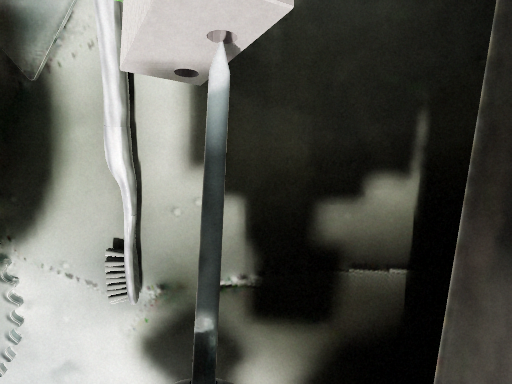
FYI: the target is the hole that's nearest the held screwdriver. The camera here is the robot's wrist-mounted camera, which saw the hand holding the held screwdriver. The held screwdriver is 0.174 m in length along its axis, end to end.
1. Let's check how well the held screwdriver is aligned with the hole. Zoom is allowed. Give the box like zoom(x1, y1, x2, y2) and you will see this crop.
zoom(120, 0, 280, 160)
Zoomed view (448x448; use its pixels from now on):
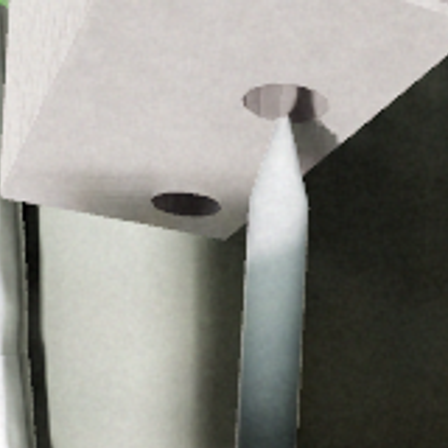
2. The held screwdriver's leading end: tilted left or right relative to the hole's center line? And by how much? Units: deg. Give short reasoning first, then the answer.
Leading end at [283, 120]
20 mm back along its center line: [273, 333]
If it were straight, that would be at [274, 341]
The difference has a component of 1.3 px left
At about 11.57 px/mm, that's 1.3 / 11.57 = 0.1 mm
Its back end leans asin(0.1 / 20) = 0° that way
=> 0 deg
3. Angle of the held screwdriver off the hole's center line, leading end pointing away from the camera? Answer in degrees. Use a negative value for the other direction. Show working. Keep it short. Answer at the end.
Leading end at [283, 120]
20 mm back along its center line: [273, 333]
If it were straight, that would be at [274, 341]
The difference has a component of 6.3 px towards the camera
At about 2.75 px/mm, that's 6.3 / 2.75 = 2.3 mm
Its back end leans asin(2.3 / 20) = 7° that way, so its leading end points away from the camera
=> 7
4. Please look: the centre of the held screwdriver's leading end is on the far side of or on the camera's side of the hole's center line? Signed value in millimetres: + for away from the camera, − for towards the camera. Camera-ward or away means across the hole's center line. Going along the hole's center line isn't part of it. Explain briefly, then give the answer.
Leading end at [283, 120], hole at [286, 103]
Gap along the axis ≈ 3.1 mm
Pushed straight in, it lands at [284, 86]
Its miss has a component of 17.6 px towards the camera
Scale that way ≈ 5.01 px/mm
Offset = 17.6 / 5.01 = 3.5 mm
=> -3.5
